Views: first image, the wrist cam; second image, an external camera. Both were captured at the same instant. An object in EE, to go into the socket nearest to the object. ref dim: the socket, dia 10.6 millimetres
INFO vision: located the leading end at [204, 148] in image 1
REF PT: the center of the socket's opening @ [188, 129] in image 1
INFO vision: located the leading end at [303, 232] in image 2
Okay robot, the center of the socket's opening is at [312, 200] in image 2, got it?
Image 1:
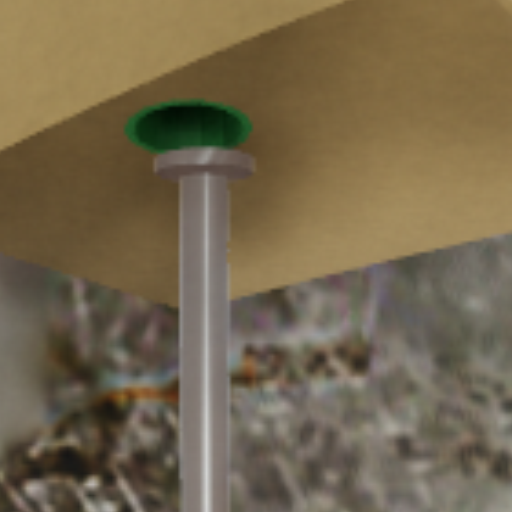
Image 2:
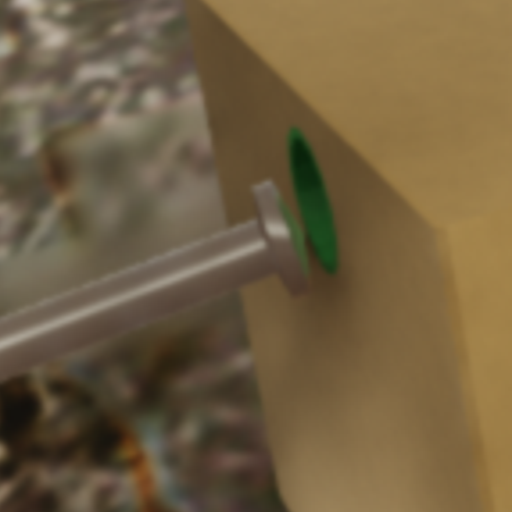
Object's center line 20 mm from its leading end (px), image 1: [204, 351]
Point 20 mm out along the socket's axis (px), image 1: [190, 326]
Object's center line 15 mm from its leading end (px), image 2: [123, 302]
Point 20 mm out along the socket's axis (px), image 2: [65, 271]
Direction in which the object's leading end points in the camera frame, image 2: [0.93, -0.35, 0.12]
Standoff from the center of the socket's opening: 1.2 mm
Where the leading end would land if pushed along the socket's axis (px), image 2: [317, 228]
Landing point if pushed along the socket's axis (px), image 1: [204, 137]
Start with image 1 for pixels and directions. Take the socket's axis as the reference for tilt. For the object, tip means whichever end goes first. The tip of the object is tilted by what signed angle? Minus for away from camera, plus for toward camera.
+13°
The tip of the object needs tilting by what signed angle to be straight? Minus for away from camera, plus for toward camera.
-13°
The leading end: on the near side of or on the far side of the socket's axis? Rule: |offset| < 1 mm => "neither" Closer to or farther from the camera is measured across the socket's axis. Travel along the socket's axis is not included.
Far side
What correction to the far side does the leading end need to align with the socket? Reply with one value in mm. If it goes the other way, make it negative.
-1.9
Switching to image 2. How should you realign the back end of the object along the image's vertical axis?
Tilt it up
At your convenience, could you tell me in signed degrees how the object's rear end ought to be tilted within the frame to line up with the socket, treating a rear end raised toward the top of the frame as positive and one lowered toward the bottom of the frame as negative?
+5°
